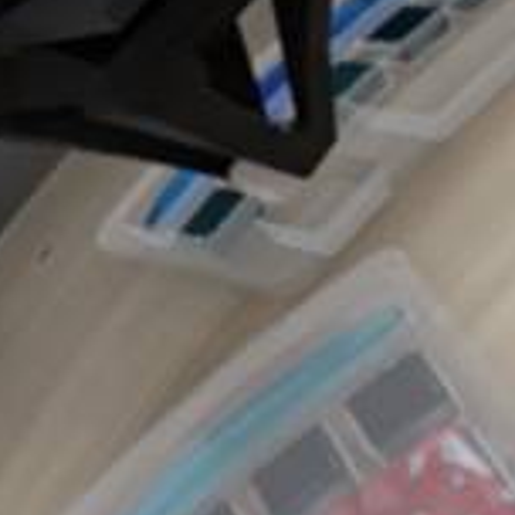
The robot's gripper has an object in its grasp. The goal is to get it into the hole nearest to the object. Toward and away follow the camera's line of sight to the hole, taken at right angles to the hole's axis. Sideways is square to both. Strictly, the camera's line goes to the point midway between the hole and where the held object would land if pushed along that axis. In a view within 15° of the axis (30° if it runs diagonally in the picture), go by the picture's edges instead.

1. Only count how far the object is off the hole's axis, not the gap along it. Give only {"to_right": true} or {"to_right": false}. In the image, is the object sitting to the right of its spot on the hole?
{"to_right": false}

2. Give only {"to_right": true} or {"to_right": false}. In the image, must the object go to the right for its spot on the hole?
{"to_right": true}

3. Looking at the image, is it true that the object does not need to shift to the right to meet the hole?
No
